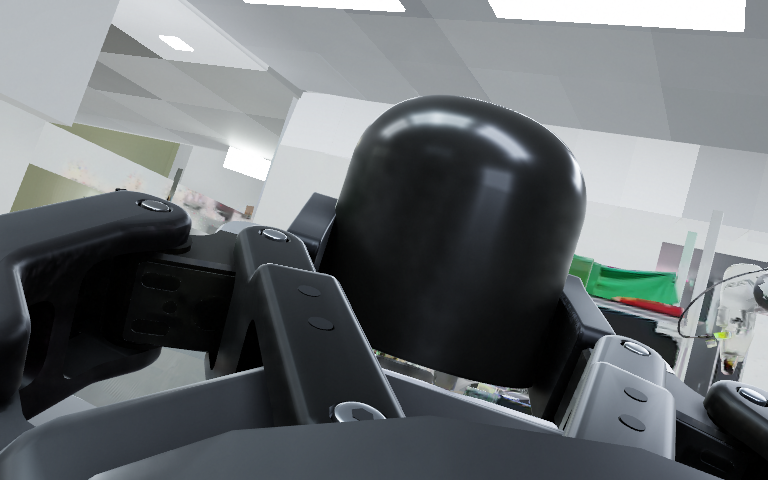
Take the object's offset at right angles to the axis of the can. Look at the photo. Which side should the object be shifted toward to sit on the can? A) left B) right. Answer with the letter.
A
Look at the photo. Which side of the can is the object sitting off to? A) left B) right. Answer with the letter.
B
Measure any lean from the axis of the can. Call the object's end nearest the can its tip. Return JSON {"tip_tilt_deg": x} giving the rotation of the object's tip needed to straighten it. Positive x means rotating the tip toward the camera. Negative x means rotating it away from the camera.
{"tip_tilt_deg": 8}
